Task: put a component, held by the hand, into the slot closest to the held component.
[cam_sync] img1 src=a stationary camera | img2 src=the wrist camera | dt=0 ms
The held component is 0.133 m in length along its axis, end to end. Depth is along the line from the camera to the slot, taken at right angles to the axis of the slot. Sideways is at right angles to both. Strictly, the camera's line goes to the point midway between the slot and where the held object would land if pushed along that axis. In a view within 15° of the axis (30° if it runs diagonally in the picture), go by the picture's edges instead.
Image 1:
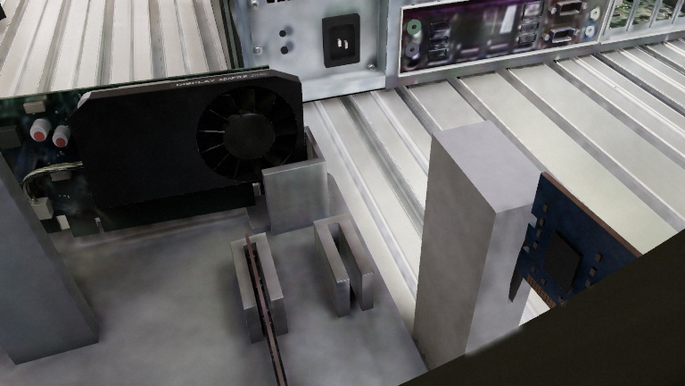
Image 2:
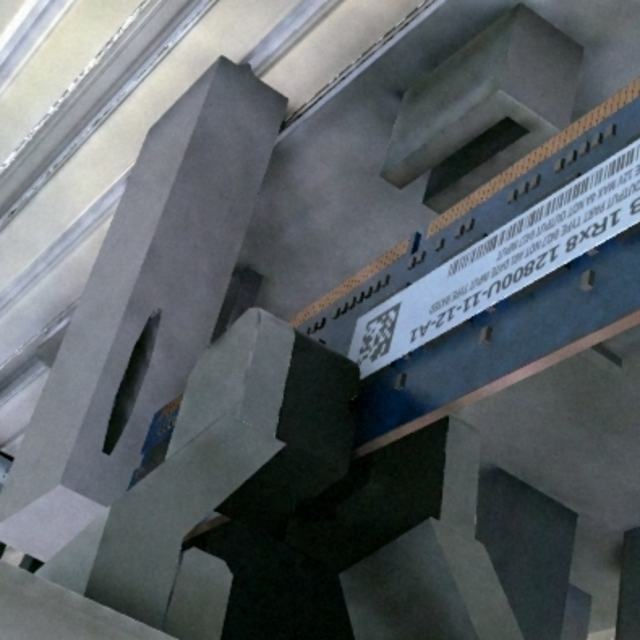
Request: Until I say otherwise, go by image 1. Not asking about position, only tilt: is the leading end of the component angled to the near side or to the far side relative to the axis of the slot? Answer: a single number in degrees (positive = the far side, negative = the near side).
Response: 1
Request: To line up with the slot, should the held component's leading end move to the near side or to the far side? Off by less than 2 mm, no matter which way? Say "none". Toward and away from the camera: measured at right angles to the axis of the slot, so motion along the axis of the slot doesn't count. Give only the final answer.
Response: far side
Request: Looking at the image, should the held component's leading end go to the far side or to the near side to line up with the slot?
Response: far side
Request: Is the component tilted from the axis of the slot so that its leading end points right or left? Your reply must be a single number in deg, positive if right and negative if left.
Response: -3
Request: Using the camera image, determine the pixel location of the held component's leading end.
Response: [530, 224]
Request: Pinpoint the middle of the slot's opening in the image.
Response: [520, 268]
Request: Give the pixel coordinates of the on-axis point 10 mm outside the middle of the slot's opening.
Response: [542, 297]
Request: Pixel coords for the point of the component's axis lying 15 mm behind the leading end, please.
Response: [575, 270]
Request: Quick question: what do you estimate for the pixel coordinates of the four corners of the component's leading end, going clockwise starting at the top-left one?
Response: [540, 172], [545, 171], [521, 268], [516, 270]
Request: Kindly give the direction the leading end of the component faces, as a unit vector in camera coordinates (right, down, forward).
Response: [-0.35, -0.58, 0.74]
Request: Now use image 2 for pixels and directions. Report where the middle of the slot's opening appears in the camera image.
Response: [133, 378]
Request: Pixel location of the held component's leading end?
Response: [129, 493]
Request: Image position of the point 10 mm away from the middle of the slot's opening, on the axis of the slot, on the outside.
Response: [159, 359]
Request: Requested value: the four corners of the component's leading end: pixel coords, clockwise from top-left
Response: [154, 412], [161, 416], [102, 580], [95, 577]
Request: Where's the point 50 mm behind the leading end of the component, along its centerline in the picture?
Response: [277, 405]
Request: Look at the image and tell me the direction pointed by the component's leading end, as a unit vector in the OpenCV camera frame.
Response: [-0.47, 0.39, 0.79]
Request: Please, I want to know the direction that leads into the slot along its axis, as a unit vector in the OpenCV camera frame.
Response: [-0.52, 0.40, 0.76]
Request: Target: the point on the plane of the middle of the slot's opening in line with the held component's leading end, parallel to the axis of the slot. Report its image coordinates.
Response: [118, 499]
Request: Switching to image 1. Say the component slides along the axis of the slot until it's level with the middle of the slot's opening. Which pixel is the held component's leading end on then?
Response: [520, 213]
